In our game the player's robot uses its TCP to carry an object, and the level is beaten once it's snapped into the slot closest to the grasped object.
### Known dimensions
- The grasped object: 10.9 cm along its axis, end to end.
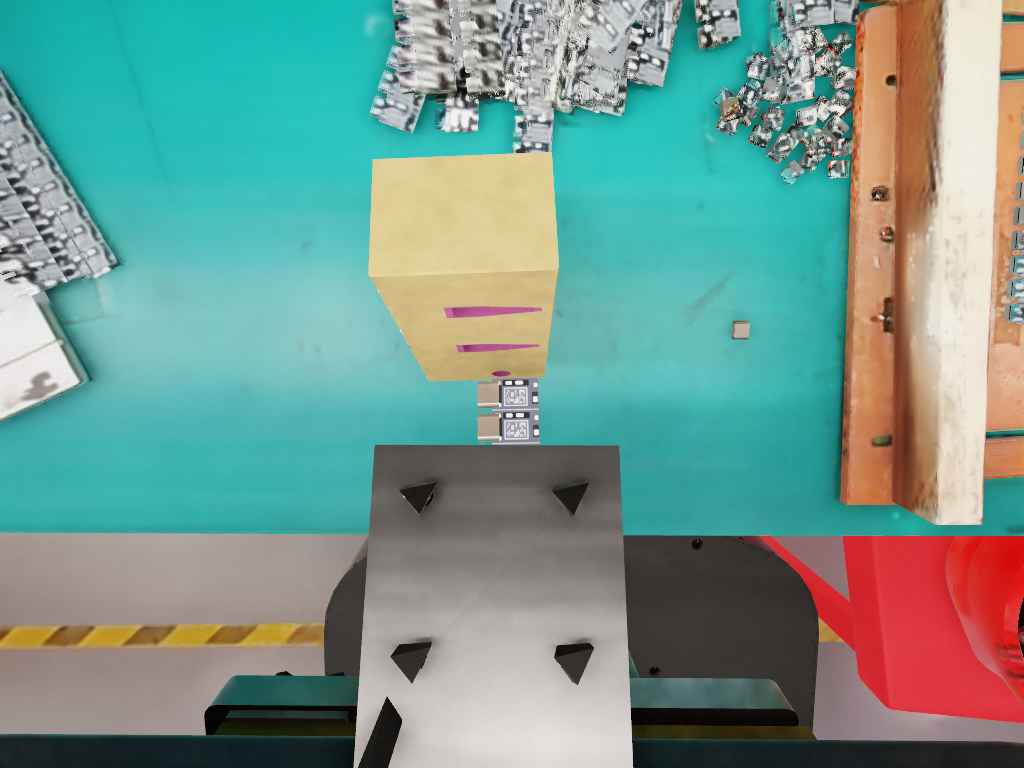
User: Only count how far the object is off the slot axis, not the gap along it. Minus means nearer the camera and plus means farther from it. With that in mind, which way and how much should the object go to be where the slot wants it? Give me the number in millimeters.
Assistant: +2 mm
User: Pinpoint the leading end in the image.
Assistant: [507, 378]
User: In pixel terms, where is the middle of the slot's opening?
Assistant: [498, 347]
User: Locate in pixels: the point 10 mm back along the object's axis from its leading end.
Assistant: [508, 407]
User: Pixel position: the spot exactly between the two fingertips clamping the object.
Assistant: [509, 545]
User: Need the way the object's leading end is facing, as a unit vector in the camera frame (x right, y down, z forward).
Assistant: [-0.03, -0.96, 0.28]
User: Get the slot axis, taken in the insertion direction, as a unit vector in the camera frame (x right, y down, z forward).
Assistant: [-0.03, -0.96, 0.28]
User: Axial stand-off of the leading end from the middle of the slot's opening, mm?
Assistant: 11 mm
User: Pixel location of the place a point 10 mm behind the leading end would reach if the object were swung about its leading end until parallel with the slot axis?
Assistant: [508, 407]
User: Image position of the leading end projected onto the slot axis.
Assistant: [499, 379]
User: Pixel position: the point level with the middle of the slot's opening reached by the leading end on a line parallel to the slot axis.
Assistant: [506, 345]
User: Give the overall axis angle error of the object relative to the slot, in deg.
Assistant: 0
